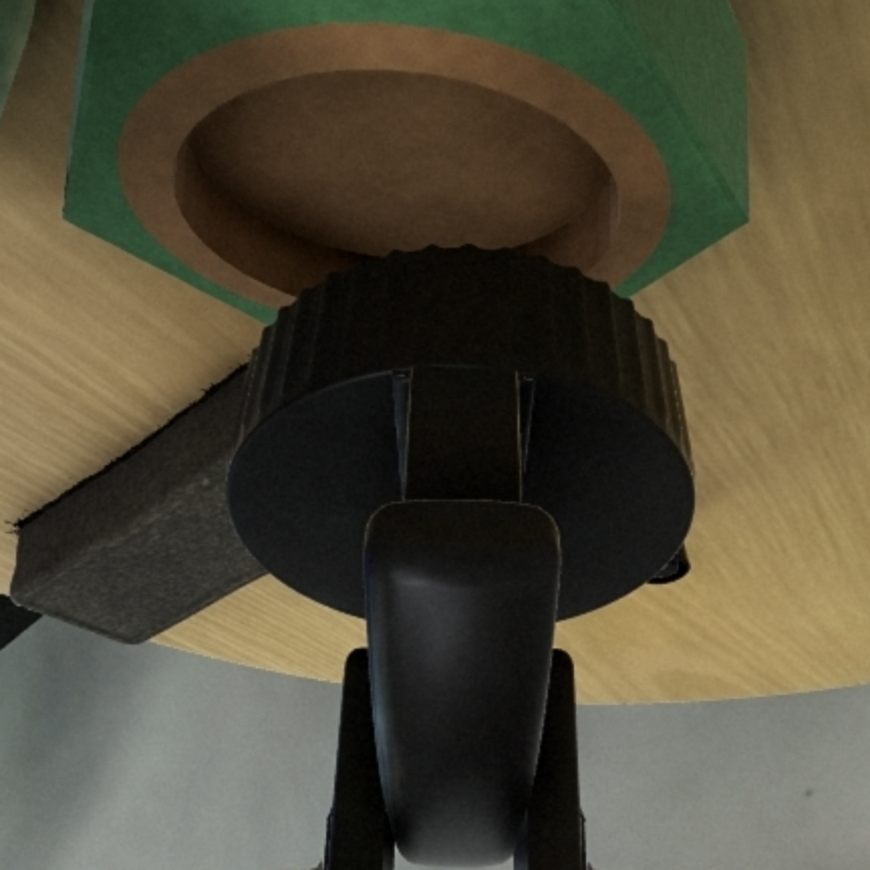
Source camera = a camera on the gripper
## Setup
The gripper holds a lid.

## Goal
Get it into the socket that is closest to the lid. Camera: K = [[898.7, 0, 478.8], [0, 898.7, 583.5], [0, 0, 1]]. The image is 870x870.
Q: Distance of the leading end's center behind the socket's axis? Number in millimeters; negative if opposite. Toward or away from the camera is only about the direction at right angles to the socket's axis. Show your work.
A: Leading end at (463, 419), socket at (401, 223)
Gap along the axis ≈ 31.6 mm
Pushed straight in, it lands at (468, 235)
Its miss has a component of 7.8 px away from the viewer
Scale that way ≈ 3.25 px/mm
Offset = 7.8 / 3.25 = 2.4 mm
Answer: 2.4
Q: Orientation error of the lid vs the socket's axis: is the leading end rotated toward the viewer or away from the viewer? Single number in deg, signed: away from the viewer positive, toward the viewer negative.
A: 22
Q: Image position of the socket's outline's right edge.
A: (616, 235)
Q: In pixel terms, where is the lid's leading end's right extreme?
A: (673, 429)
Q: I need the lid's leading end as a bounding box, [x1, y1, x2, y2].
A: [246, 243, 679, 536]
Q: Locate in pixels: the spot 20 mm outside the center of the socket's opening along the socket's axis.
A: (397, 341)
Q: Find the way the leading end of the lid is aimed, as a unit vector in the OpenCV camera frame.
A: [0.00, -0.86, 0.50]
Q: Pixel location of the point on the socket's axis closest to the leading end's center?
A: (394, 411)
